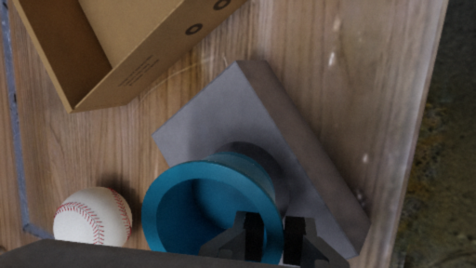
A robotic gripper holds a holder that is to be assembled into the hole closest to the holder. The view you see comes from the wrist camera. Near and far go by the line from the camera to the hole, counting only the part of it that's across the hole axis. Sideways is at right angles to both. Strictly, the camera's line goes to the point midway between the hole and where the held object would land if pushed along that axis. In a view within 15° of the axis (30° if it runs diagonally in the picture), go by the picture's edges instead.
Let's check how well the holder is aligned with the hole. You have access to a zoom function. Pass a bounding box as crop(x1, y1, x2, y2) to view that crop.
crop(120, 48, 340, 268)
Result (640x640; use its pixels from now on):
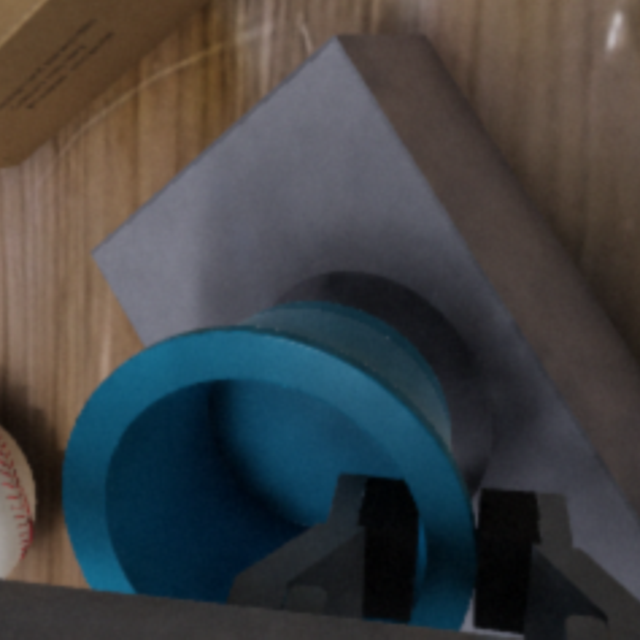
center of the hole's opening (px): (361, 407)
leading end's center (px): (323, 421)
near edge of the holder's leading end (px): (419, 351)
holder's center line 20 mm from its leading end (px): (296, 468)
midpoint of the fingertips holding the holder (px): (449, 512)
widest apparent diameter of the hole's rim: 282 px
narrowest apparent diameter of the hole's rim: 228 px
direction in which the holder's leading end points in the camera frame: [0.25, -0.30, 0.92]
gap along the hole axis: 21.8 mm
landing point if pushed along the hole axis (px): (371, 389)
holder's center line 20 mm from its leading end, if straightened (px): (271, 455)

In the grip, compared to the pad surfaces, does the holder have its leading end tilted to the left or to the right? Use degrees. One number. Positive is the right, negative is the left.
6.7

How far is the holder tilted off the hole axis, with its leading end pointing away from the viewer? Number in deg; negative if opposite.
8.4

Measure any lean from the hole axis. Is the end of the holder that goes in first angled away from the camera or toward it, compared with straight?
away

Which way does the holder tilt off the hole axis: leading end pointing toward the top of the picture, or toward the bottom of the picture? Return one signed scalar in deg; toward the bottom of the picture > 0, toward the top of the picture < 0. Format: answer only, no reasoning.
-13.9

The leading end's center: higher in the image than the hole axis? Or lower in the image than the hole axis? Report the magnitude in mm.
2.1 mm higher

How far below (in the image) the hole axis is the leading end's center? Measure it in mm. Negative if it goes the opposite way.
-2.1

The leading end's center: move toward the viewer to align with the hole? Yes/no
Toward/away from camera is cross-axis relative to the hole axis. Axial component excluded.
no
